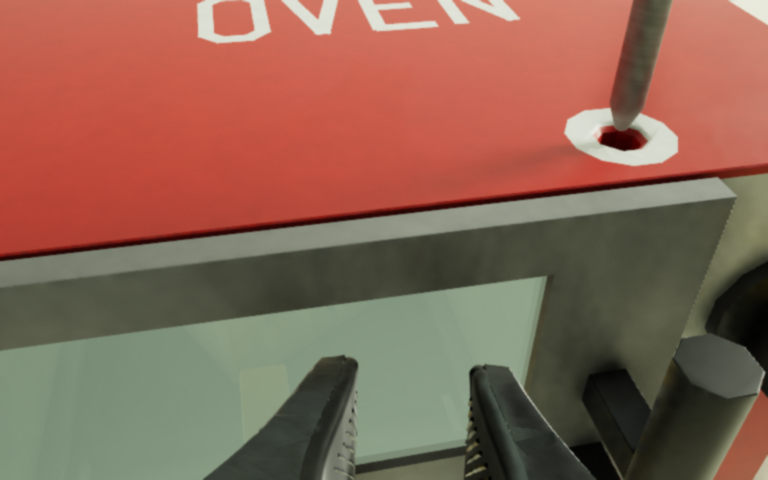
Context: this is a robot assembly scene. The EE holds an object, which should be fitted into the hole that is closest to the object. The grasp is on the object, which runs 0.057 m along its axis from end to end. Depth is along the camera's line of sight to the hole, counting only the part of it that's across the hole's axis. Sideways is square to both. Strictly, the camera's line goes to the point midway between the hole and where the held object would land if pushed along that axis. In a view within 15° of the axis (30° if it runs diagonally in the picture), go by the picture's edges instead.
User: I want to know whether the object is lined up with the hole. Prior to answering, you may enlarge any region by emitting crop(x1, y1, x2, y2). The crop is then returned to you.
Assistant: crop(460, 0, 700, 240)
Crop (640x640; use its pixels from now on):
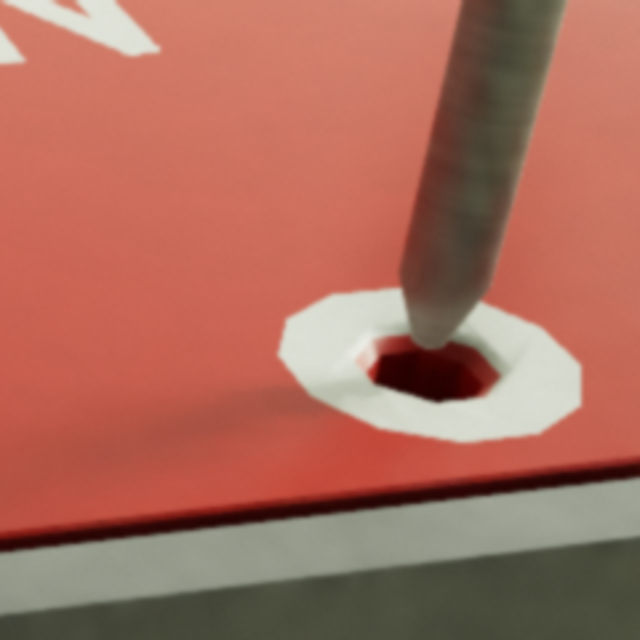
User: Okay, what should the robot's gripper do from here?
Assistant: Shift the object 1.6 mm away from the camera. Then guide it straight in.
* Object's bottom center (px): [427, 344]
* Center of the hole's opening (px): [429, 360]
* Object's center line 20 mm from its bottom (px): [500, 54]
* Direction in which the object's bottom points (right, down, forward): [-0.02, 0.79, 0.61]
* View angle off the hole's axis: 61°
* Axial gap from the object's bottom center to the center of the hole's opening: 2.1 mm
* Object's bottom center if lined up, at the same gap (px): [435, 334]
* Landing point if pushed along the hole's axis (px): [421, 370]
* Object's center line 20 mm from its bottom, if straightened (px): [500, 57]
